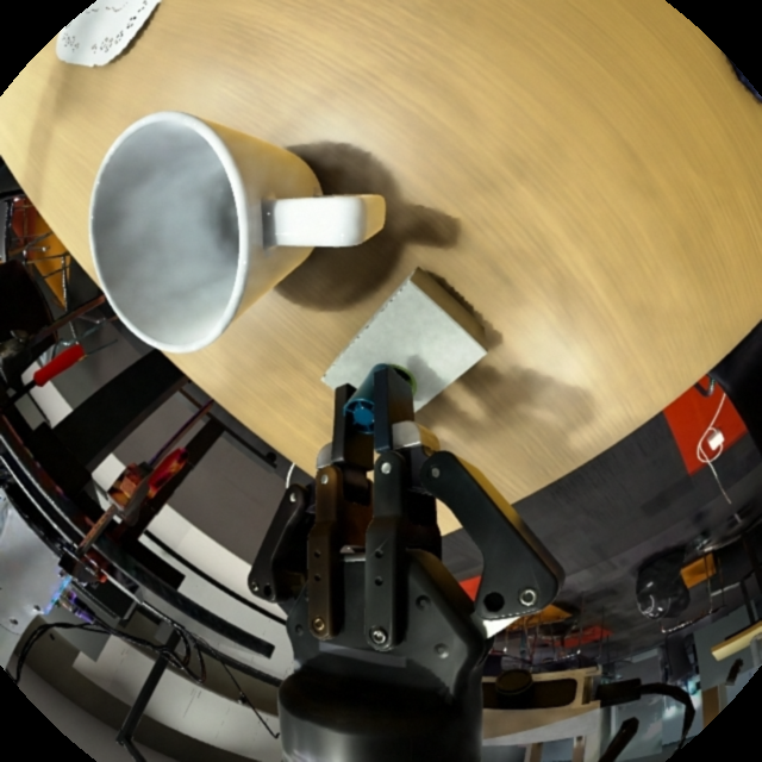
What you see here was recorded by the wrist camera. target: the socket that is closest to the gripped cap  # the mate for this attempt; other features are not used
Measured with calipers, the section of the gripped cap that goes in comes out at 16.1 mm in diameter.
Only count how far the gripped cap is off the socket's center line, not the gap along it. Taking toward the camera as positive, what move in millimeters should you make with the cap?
-5.2 mm
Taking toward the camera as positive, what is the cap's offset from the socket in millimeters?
5.2 mm
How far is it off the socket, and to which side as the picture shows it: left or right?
6.4 mm to the left
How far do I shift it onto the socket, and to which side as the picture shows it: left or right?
6.4 mm to the right
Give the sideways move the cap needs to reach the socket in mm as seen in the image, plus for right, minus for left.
+6.4 mm
